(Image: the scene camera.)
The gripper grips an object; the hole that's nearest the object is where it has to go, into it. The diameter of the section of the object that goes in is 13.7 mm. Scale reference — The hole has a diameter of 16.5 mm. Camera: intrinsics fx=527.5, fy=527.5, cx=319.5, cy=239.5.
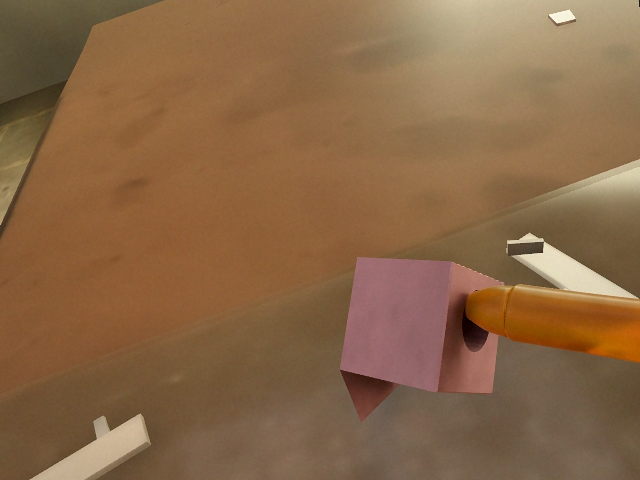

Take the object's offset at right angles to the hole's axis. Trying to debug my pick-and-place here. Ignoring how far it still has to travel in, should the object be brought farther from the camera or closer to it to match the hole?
Farther
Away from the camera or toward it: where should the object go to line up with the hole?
Away from it
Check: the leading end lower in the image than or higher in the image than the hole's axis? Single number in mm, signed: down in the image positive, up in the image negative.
-3.7
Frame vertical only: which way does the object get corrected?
Toward the bottom
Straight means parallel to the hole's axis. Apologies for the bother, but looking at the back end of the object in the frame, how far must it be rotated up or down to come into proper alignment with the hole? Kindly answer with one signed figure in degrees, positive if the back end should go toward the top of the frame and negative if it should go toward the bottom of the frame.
+2°
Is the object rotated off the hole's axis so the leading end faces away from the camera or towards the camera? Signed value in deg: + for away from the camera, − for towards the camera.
-4
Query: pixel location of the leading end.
[470, 305]
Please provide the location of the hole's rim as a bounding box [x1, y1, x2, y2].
[462, 289, 490, 352]
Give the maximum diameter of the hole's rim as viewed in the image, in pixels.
62
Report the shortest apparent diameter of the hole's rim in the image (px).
28
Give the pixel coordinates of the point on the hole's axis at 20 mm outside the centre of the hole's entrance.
[554, 330]
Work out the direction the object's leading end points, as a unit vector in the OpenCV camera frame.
[-0.77, -0.06, 0.63]
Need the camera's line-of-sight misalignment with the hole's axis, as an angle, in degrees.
64
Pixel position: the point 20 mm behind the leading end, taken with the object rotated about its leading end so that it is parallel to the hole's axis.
[550, 314]
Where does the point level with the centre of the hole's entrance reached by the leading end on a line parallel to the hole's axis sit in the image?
[465, 305]
